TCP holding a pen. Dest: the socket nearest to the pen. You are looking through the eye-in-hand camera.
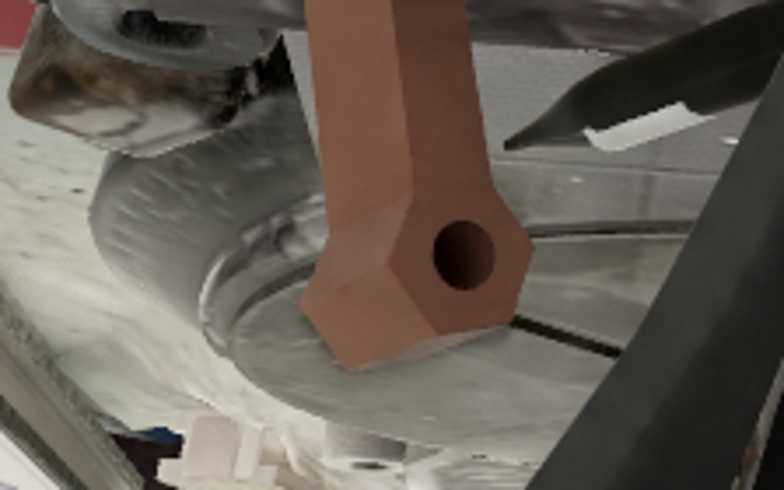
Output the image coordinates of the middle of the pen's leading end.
(509, 145)
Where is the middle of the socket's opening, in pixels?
(464, 254)
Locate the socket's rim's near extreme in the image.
(435, 269)
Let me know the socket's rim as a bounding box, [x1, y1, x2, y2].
[432, 220, 495, 290]
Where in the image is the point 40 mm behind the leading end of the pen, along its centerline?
(750, 54)
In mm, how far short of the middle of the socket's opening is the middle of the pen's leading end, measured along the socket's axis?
11.7 mm
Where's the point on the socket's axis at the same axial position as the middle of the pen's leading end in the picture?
(521, 229)
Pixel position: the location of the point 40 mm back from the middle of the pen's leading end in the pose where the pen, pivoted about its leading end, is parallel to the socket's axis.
(739, 28)
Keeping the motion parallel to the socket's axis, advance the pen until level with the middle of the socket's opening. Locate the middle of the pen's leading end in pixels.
(453, 173)
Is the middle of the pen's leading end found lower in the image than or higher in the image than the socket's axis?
higher
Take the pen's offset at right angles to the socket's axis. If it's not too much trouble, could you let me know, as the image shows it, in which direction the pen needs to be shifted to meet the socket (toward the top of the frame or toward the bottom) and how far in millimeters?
Toward the bottom of the frame, 9.1 mm
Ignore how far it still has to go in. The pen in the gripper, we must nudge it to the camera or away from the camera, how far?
To the camera, 3.0 mm.
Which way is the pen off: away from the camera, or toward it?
away
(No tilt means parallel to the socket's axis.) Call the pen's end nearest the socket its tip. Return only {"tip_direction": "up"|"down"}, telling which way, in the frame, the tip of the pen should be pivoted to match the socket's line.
{"tip_direction": "down"}
